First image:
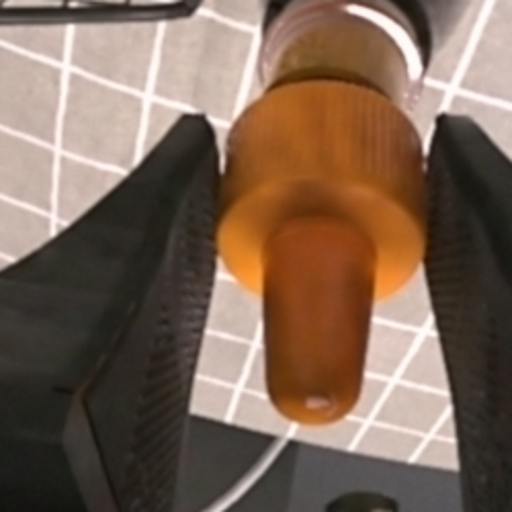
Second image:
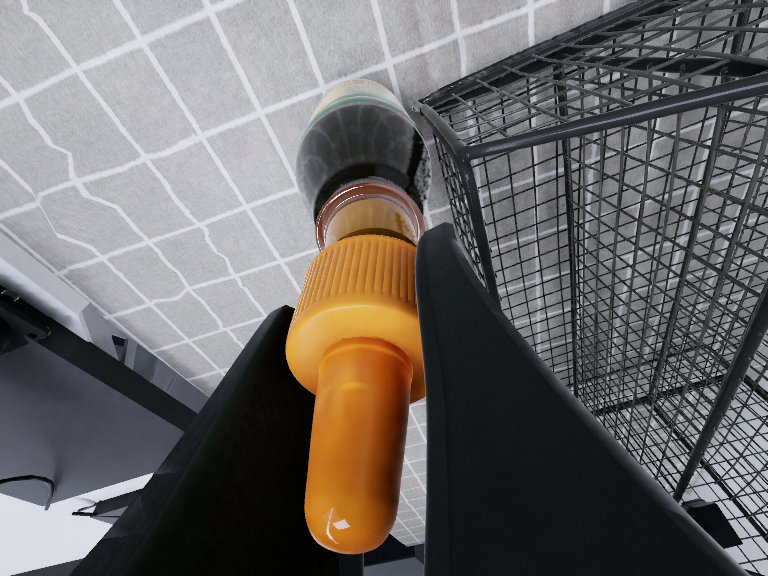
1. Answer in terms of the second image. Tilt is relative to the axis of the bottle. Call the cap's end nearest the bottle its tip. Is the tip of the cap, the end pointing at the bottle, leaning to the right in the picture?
Yes
